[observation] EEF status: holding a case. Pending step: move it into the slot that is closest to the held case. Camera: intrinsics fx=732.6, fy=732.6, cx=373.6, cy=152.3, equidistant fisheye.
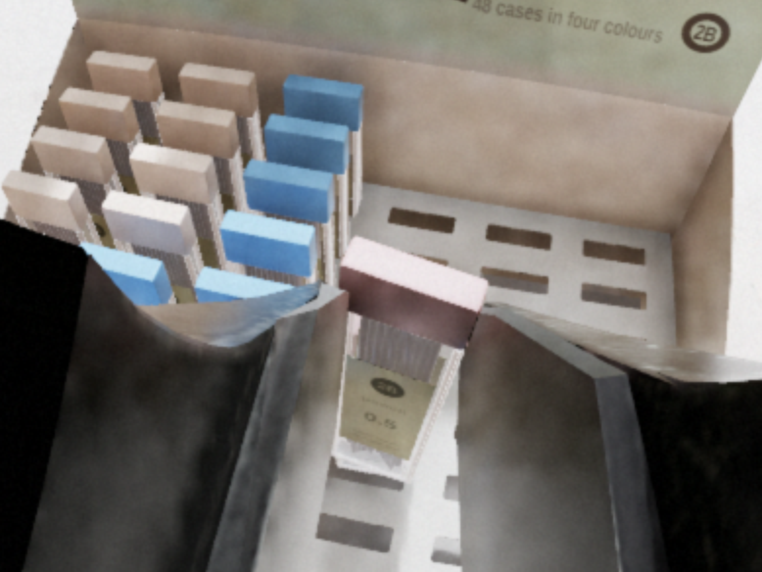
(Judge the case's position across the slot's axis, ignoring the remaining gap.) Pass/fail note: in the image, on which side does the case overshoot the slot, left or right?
Right
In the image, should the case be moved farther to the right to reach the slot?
No
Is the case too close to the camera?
No.
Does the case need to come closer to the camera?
Yes.
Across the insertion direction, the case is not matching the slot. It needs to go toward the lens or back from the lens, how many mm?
Toward the lens, 1.6 mm.
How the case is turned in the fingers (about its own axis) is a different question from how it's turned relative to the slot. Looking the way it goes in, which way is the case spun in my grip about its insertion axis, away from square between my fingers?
Clockwise
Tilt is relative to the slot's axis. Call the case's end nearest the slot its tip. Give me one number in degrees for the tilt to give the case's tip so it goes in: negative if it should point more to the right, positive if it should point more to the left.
-3.0°
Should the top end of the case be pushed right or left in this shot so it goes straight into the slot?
Left.
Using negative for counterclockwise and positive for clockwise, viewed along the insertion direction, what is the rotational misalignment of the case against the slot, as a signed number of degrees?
+8.2°
